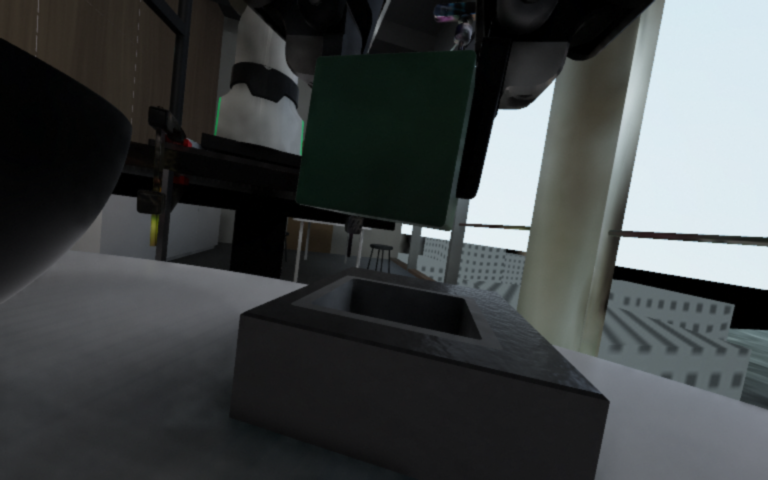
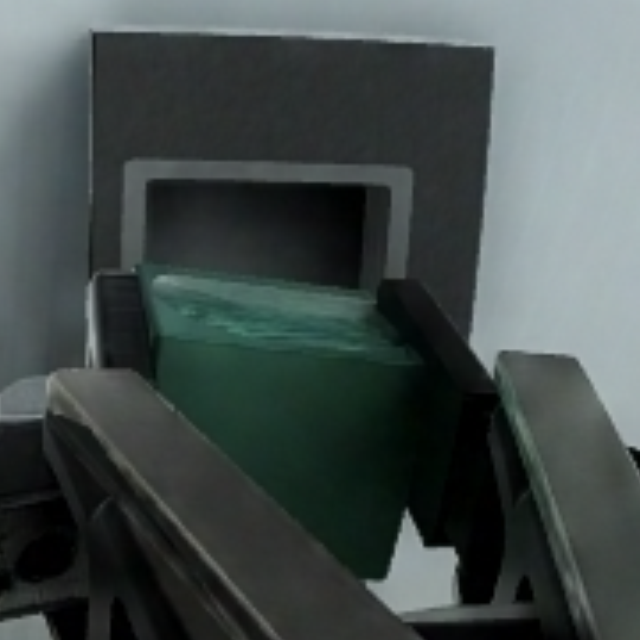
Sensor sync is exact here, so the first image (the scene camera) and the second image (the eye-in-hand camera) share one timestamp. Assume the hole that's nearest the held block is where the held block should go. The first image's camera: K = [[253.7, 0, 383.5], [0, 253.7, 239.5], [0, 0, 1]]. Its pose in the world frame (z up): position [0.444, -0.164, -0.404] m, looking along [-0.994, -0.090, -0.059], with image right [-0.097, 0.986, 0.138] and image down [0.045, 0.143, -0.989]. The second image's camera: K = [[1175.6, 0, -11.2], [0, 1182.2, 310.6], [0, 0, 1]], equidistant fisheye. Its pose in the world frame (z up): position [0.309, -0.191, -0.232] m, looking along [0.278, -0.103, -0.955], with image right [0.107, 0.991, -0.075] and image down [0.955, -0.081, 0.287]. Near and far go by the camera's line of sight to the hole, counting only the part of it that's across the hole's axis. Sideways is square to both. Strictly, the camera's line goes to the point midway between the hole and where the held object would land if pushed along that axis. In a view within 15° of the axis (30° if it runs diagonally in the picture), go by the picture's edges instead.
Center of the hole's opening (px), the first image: (400,300)
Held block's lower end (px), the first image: (382,219)
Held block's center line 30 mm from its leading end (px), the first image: (401,112)
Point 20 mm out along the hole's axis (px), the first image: (409,237)
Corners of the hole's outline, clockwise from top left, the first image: (308,303), (353,278), (464,298), (482,340)
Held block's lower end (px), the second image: (236,372)
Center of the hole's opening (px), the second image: (265,286)
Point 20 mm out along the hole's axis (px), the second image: (284,320)
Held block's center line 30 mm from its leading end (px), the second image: (272,448)
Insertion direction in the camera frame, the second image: [0.08, -0.29, 0.96]
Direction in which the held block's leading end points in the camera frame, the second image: [0.04, -0.28, 0.96]
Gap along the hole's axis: 24.0 mm
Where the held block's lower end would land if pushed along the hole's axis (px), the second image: (219,325)
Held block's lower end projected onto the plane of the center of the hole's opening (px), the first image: (371,302)
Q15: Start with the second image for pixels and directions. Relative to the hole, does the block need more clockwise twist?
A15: No.
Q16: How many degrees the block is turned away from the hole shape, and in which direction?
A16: 7° clockwise
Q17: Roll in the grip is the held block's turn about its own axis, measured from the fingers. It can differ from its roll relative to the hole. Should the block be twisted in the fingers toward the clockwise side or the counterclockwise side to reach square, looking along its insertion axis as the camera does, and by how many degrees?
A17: the counterclockwise side, 6 degrees
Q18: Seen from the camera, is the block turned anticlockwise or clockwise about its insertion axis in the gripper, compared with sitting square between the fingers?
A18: Clockwise
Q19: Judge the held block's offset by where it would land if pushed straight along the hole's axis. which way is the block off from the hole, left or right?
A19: left
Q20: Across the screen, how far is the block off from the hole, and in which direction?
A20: 10.1 mm to the left
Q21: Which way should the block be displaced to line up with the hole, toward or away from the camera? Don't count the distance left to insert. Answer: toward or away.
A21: toward
